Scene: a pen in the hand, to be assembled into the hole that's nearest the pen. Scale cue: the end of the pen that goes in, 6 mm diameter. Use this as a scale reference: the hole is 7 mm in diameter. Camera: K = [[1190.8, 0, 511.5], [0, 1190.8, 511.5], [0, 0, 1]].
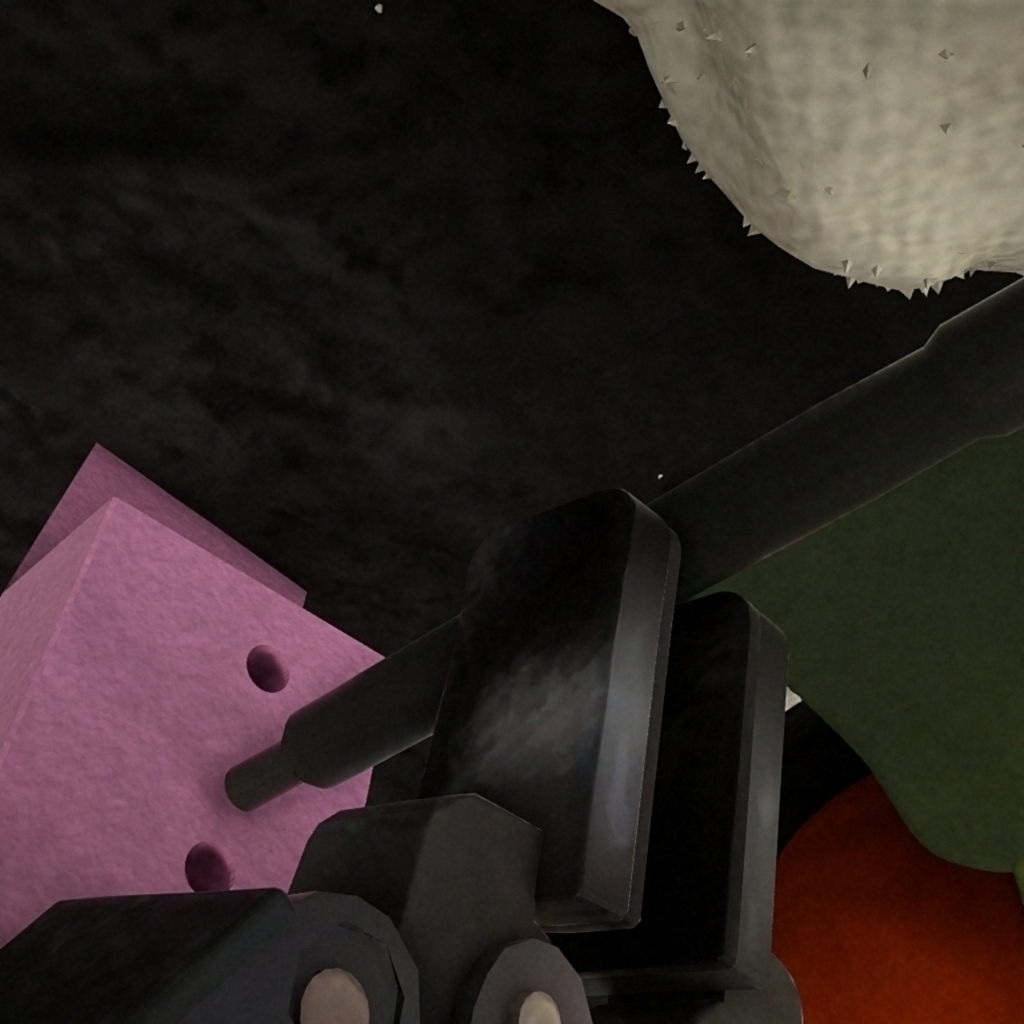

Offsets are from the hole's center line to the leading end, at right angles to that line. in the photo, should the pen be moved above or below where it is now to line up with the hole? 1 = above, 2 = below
2
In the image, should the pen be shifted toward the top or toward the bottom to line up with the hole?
Toward the bottom
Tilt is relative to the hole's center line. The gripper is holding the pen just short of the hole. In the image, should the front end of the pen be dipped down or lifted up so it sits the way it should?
up
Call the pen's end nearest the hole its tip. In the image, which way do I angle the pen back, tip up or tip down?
Tip up
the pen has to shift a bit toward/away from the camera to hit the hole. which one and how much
toward, 5.0 mm
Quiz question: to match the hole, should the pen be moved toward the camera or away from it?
Toward it
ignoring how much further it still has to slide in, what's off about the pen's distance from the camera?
it's too far
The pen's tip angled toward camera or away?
toward
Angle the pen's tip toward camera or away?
away
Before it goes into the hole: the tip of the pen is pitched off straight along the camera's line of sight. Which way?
Toward the lens
